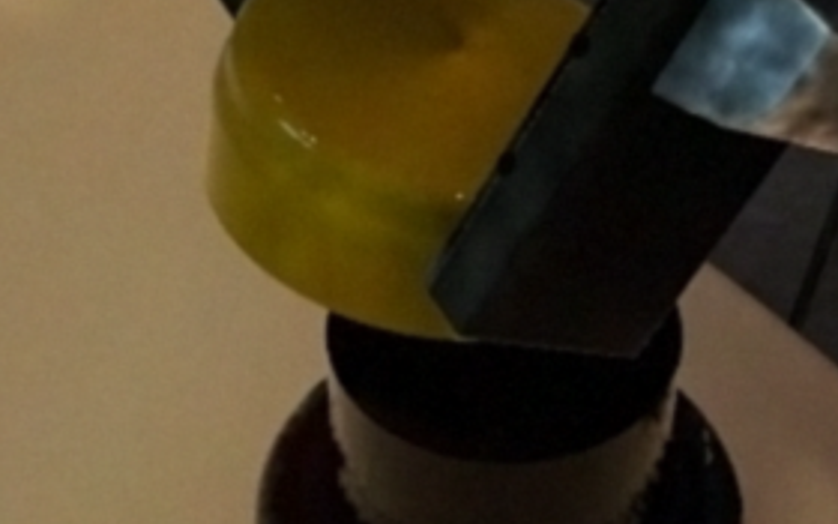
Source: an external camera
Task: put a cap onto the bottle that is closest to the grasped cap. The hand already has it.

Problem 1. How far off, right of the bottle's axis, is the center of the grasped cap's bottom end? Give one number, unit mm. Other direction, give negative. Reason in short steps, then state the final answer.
Bottom at (414, 191), bottle at (503, 326)
Gap along the axis ≈ 7.9 mm
Pushed straight on, it lands at (415, 253)
Its miss has a component of 87.4 px left
Scale that way ≈ 10.7 px/mm
Offset = 87.4 / 10.7 = 8.2 mm
Answer: -8.2

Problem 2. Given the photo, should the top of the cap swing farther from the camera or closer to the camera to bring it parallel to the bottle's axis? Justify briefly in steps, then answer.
If it were straight, the cap would be seen about 48° from end-on
It's seen about 53° from end-on
Its top leans 53 - 48 = 5° farther from the camera, so its bottom points closer to the camera
Answer: Closer

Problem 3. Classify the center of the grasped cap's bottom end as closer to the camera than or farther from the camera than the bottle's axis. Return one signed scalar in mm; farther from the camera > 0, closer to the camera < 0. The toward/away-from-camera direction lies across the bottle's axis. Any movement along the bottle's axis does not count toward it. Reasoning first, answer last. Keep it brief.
Bottom at (414, 191), bottle at (503, 326)
Gap along the axis ≈ 7.9 mm
Pushed straight on, it lands at (415, 253)
Its miss has a component of 73.5 px farther from the camera
Scale that way ≈ 7.51 px/mm
Offset = 73.5 / 7.51 = 9.8 mm
Answer: +9.8
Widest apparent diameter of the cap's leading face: 431 px
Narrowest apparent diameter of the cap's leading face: 261 px
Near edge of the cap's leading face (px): (414, 335)
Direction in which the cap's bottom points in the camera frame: [-0.17, 0.68, 0.71]
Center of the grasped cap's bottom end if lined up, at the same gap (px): (504, 264)
